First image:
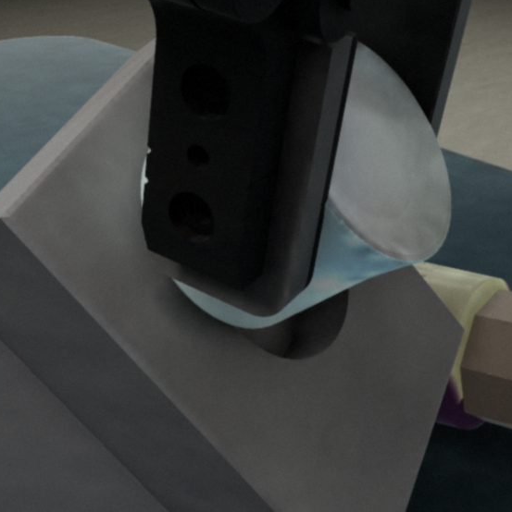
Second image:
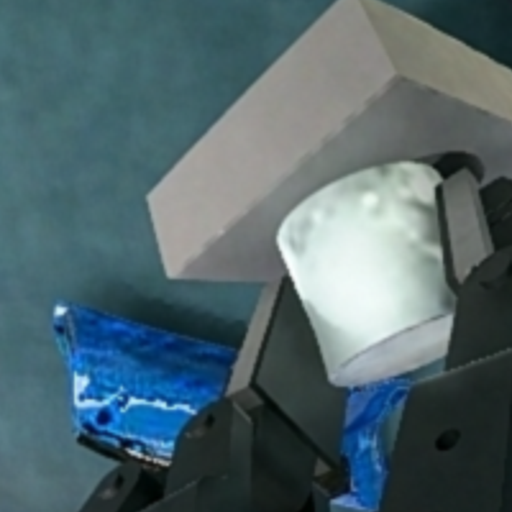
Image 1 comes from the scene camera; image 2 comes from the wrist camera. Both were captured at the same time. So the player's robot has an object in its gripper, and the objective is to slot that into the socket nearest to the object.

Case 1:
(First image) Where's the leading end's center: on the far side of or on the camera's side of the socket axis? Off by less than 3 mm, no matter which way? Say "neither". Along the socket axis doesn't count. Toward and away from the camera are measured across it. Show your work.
The first image: leading end at [226, 222], socket at [274, 250]
The second image: leading end at [360, 212], socket at [405, 203]
Let g be the gap along the axis, d the offset away from the first image's camera, and s the offset downward in the first image
s ≈ -7.3 mm
In the first image it looks -4.9 mm out along the axis: 0.78 g + 0.62 d + 0.02 s = -4.9
In the second image it looks -8.9 mm across the axis (right is positive): 0.99 d + 0.13 s = -8.9
Solving: g = 0.3 mm, d = -8.0 mm
Answer: Camera's side

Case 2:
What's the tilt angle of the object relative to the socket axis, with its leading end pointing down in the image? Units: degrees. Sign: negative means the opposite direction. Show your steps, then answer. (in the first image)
Leading end at [226, 222]
20 mm back along its center line: [321, 171]
If it were straight, that would be at [322, 173]
The difference has a component of 2.0 px up in the image
At about 7.05 px/mm, that's 2.0 / 7.05 = 0.3 mm
Its back end leans asin(0.3 / 20) = 1° that way, so its leading end points down in the image
Answer: +1

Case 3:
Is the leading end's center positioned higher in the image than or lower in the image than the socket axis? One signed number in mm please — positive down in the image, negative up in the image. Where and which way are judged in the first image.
-7.3
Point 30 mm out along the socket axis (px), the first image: [425, 180]
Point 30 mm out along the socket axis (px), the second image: [465, 335]
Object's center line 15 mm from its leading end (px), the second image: [388, 279]
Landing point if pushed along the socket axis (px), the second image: [359, 211]
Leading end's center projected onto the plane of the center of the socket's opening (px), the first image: [225, 223]
